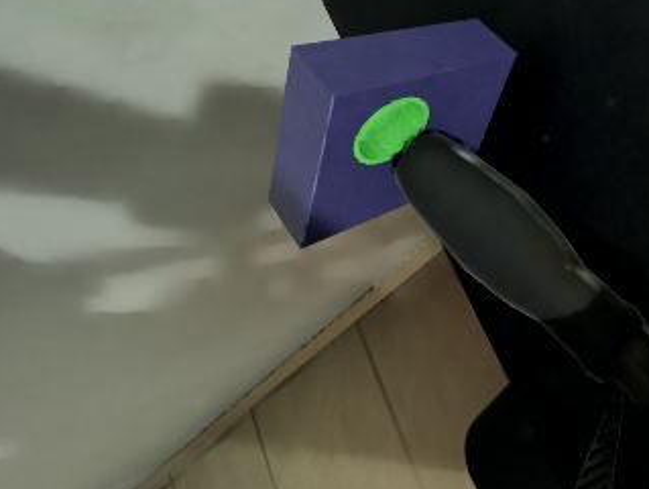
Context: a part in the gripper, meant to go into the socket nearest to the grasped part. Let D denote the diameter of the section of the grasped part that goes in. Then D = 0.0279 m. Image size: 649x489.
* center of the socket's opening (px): [392, 131]
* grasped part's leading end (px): [414, 151]
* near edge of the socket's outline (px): [378, 114]
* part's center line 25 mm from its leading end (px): [454, 192]
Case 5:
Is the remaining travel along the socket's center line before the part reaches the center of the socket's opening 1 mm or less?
no
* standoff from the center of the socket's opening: 7 mm
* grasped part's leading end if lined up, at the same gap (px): [402, 142]
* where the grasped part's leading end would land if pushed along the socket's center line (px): [404, 140]
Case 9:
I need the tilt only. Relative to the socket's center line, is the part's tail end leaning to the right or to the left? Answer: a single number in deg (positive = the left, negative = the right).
-3
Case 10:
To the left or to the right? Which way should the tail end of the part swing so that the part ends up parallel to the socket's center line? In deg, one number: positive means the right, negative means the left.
-3
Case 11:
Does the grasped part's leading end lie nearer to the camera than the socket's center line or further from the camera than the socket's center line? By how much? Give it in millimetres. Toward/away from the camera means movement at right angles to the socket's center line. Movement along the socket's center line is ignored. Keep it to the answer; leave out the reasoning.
10 mm further
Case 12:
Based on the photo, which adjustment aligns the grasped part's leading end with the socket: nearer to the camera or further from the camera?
nearer
